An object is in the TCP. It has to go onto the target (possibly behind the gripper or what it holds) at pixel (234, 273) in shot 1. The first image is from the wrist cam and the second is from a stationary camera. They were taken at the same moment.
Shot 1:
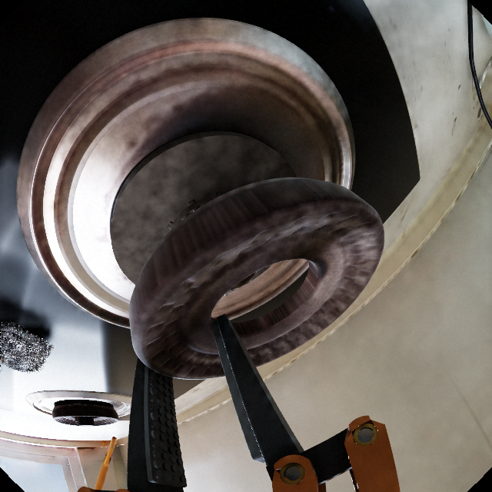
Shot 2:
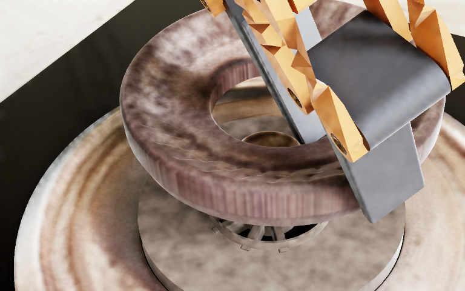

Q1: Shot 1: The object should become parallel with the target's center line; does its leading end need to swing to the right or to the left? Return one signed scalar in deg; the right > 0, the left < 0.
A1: -0.3

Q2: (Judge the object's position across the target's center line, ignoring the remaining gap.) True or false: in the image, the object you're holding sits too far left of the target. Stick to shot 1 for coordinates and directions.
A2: False

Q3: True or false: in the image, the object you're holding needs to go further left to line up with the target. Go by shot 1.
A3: True

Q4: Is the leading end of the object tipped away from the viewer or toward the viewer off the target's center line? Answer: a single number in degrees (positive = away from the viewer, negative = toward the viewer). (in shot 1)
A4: 0.6

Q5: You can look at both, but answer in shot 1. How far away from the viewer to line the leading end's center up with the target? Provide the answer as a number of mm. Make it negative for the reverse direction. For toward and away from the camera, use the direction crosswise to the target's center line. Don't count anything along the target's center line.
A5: -10.1
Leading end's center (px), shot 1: [260, 290]
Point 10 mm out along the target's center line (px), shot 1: [242, 290]
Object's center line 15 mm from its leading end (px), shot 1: [275, 315]
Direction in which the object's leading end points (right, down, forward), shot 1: [-0.39, -0.63, 0.67]
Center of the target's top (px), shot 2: [268, 151]
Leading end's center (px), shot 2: [280, 115]
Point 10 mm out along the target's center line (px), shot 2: [268, 132]
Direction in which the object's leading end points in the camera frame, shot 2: [0.06, 0.74, 0.67]
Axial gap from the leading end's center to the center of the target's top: 8.8 mm
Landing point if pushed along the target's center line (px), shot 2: [280, 132]
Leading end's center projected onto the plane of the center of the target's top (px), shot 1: [253, 277]
